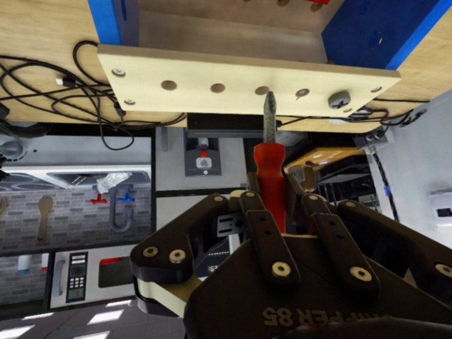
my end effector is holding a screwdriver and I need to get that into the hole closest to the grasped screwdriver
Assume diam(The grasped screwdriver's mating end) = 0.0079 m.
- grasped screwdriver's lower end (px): [270, 92]
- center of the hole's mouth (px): [262, 90]
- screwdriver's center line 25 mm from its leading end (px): [269, 118]
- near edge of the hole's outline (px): [261, 86]
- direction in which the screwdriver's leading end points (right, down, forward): [0.07, -0.97, 0.25]
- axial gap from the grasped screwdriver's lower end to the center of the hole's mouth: 4.1 mm
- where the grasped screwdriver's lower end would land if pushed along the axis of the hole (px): [269, 88]
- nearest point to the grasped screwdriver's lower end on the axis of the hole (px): [262, 94]
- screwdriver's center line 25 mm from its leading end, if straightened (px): [274, 117]
